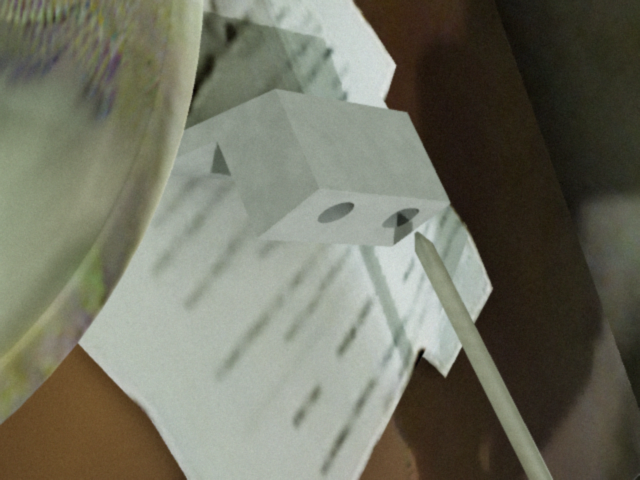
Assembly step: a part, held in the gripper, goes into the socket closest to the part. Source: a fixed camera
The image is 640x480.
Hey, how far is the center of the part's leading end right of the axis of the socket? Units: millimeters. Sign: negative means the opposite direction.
2.4
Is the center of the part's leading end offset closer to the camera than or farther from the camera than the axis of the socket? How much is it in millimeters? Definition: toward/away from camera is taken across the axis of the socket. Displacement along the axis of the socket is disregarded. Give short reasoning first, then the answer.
Leading end at (416, 232), socket at (400, 218)
Gap along the axis ≈ 7.2 mm
Pushed straight in, it lands at (406, 210)
Its miss has a component of 4.4 px closer to the camera
Scale that way ≈ 1.22 px/mm
Offset = 4.4 / 1.22 = 3.6 mm
Answer: 3.6 mm closer
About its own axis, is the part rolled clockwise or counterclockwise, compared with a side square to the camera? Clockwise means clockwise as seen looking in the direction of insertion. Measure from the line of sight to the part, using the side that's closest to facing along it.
counterclockwise
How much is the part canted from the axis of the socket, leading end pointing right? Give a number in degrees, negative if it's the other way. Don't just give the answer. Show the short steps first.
Leading end at (416, 232)
50 mm back along its center line: (494, 386)
If it were straight, that would be at (489, 389)
The difference has a component of 5.4 px right
At about 3.69 px/mm, that's 5.4 / 3.69 = 1.5 mm
Its back end leans asin(1.5 / 50) = 2° that way, so its leading end points left
Answer: -2
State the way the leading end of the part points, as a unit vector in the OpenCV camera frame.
[-0.40, -0.84, 0.37]
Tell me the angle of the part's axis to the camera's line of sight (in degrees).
70
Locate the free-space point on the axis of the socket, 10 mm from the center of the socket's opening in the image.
(414, 247)
